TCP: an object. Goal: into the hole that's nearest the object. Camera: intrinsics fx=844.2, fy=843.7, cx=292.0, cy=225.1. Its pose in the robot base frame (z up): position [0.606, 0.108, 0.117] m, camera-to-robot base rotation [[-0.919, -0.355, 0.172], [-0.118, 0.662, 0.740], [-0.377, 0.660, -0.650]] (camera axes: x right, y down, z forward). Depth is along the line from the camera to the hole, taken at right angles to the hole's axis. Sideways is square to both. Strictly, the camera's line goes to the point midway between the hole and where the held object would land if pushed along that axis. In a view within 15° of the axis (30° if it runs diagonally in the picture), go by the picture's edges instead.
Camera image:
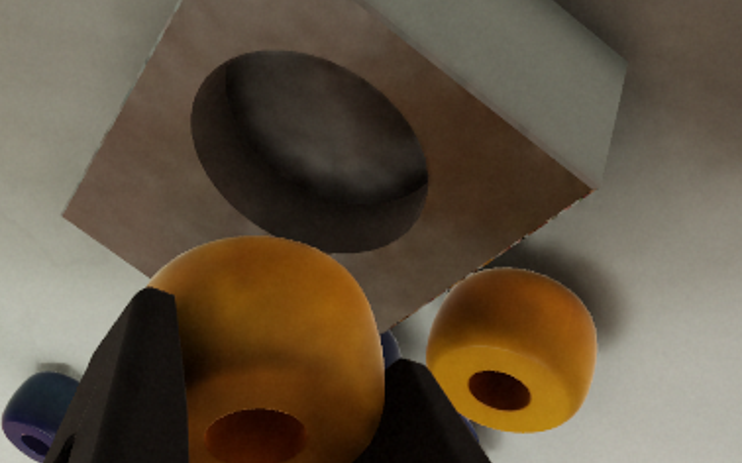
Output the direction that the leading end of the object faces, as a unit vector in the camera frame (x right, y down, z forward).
[-0.06, -0.68, 0.73]
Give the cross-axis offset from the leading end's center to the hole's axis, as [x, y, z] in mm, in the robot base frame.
[2.5, -4.4, 0.0]
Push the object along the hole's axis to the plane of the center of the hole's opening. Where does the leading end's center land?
(317, 190)
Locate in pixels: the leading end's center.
(251, 305)
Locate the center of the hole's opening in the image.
(304, 160)
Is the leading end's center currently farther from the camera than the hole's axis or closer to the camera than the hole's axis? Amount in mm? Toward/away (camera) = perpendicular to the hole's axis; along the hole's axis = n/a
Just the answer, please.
farther, 3.7 mm
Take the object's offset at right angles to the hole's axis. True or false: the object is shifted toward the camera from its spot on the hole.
False
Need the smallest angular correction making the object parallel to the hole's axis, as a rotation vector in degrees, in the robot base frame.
[-6, 25, 0]
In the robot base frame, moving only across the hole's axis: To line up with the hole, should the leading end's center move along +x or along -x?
+x
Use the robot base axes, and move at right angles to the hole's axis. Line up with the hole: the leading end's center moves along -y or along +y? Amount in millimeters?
-y, 4.4 mm
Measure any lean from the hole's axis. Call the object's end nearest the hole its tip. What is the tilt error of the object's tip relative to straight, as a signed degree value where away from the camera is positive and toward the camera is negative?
+12.2°
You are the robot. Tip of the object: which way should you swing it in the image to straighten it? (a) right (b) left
a
